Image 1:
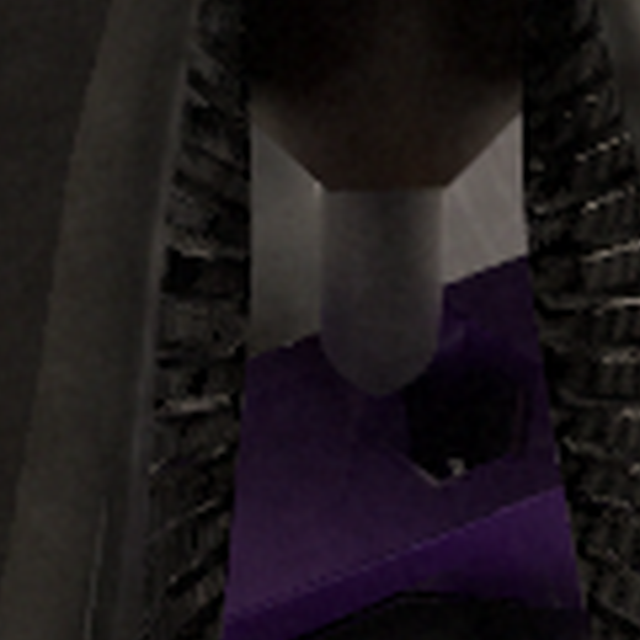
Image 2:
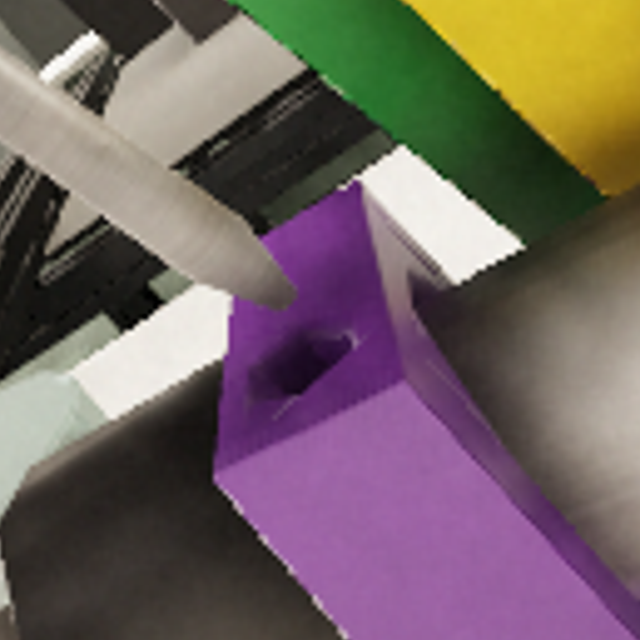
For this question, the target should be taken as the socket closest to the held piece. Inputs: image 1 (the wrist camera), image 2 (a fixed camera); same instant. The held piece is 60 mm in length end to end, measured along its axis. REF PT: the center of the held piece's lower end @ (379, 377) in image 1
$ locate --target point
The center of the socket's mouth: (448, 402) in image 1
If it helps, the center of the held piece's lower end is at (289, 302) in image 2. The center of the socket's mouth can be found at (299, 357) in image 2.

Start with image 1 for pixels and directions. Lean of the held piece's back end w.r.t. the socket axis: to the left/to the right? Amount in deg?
Right, 6°
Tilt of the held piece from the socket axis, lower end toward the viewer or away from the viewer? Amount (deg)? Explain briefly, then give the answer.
If it were straight, the held piece would be seen about 34° from end-on
It's seen about 22° from end-on
Its back end leans 34 - 22 = 12° toward the viewer, so its lower end points away from the viewer
=> Away, 12°
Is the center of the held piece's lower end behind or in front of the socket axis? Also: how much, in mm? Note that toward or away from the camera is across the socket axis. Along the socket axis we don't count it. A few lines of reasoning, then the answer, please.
Image 1: lower end at (379, 377), socket at (448, 402)
Image 2: lower end at (289, 302), socket at (299, 357)
Let g be the gap along the axis, d the offset away from image 1's camera, and s the offset to the right in image 1
s ≈ -3.3 mm
In image 1 it looks 1.9 mm out along the axis: 0.55 g + 0.84 d + 0.02 s = 1.9
In image 2 it looks 3.1 mm out along the axis: 0.93 g - 0.16 d - 0.33 s = 3.1
Solving: g = 2.3 mm, d = 0.8 mm
=> Behind, 0.8 mm
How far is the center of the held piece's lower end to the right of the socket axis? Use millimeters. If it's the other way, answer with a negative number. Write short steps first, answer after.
Lower end at (379, 377), socket at (448, 402)
Gap along the axis ≈ 2.4 mm
Pushed straight in, it lands at (385, 403)
Its miss has a component of 62.2 px to the left
Scale that way ≈ 19.07 px/mm
Offset = 62.2 / 19.07 = 3.3 mm
=> -3.3
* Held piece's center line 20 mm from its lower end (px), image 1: (381, 210)
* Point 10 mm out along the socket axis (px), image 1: (424, 288)
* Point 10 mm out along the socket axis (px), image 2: (200, 244)
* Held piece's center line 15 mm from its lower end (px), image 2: (115, 176)
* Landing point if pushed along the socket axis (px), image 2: (313, 328)
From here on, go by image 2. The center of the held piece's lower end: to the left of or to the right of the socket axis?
Right
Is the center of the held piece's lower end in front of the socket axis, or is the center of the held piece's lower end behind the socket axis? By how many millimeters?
Behind, 2.6 mm
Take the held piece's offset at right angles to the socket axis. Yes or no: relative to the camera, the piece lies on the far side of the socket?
Yes
